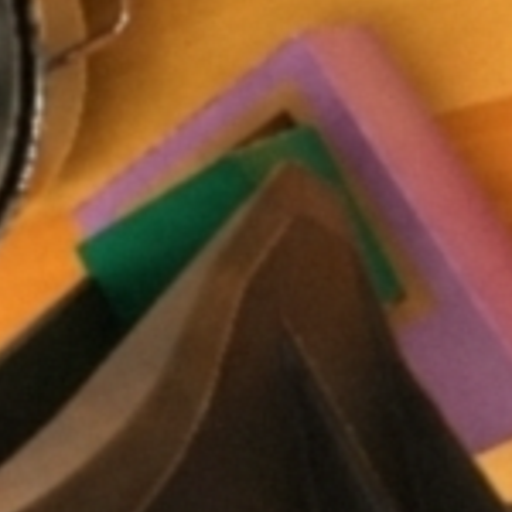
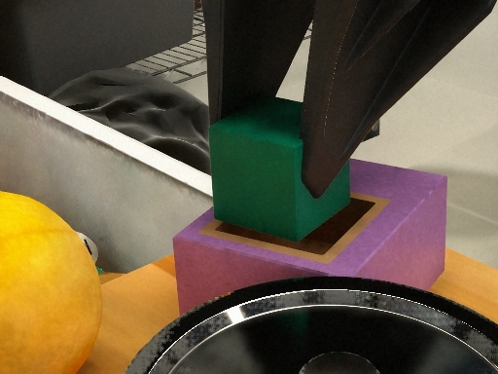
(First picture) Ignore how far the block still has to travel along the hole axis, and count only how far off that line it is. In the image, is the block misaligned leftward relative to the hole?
No
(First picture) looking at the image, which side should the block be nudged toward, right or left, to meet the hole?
left
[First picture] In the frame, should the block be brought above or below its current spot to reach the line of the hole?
Below
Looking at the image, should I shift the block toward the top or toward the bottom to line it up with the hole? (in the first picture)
Shift it toward the bottom of the image.
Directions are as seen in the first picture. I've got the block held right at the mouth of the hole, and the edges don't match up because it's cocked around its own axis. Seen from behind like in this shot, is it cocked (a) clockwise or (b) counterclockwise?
a
